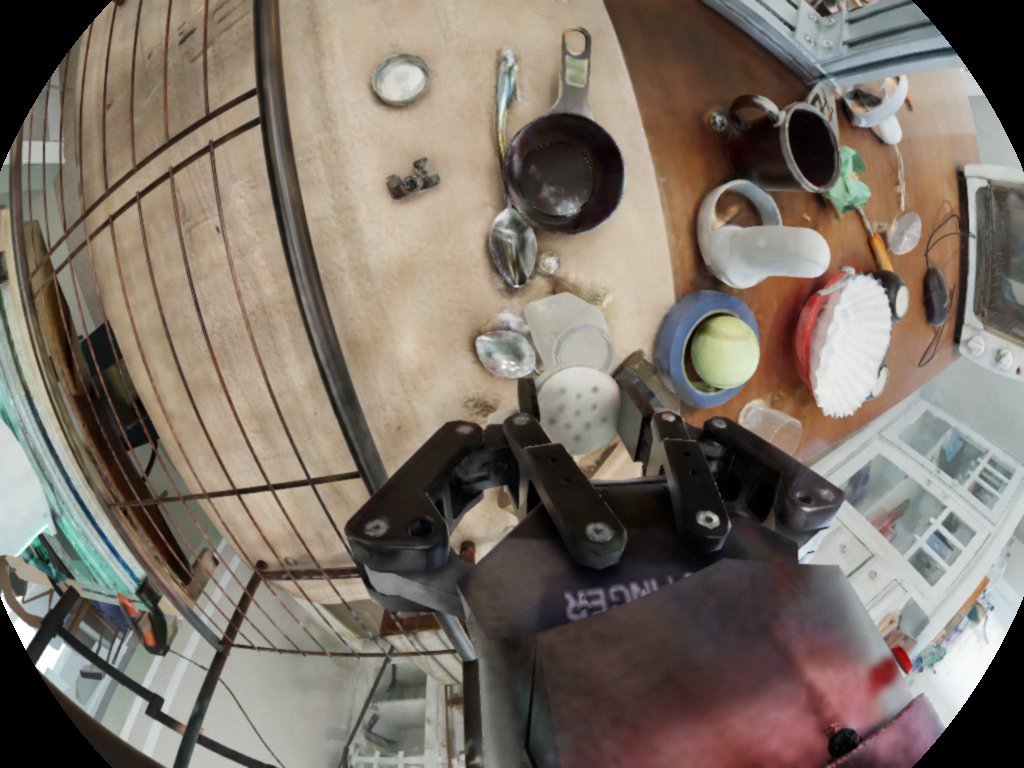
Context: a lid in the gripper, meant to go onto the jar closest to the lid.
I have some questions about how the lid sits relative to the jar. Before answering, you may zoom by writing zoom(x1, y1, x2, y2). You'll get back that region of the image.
zoom(480, 280, 680, 480)
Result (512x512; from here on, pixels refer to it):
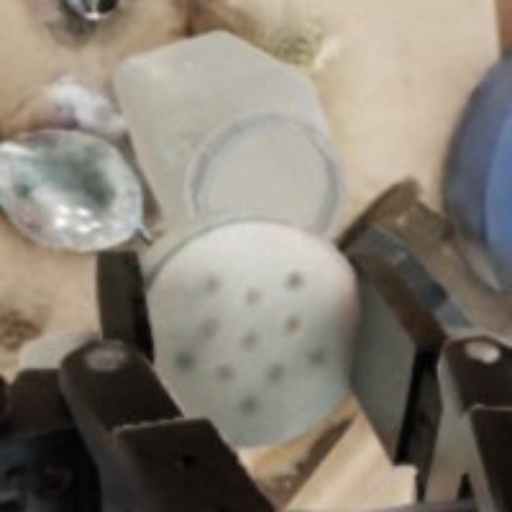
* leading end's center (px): [233, 317]
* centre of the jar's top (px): [274, 197]
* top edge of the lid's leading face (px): [235, 203]
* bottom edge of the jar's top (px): [269, 271]
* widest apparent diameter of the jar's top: 155 px
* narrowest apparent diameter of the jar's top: 141 px
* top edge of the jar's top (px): [279, 120]
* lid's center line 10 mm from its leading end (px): [244, 329]
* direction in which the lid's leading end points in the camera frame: [-0.04, -0.16, 0.99]
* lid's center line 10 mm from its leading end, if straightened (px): [246, 341]
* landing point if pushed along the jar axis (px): [185, 232]
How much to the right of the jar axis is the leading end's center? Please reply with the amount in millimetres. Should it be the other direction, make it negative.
-20.1
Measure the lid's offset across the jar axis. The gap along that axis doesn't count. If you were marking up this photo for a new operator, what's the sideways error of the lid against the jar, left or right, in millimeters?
Left, 20.1 mm
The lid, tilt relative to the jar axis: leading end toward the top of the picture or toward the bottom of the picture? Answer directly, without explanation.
down
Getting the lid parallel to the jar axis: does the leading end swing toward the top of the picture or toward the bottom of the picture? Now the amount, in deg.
12 deg up
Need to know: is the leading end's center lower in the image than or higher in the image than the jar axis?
lower
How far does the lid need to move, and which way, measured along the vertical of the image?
7.7 mm toward the top
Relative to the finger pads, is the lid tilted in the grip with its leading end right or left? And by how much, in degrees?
0 deg
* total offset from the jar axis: 21.6 mm
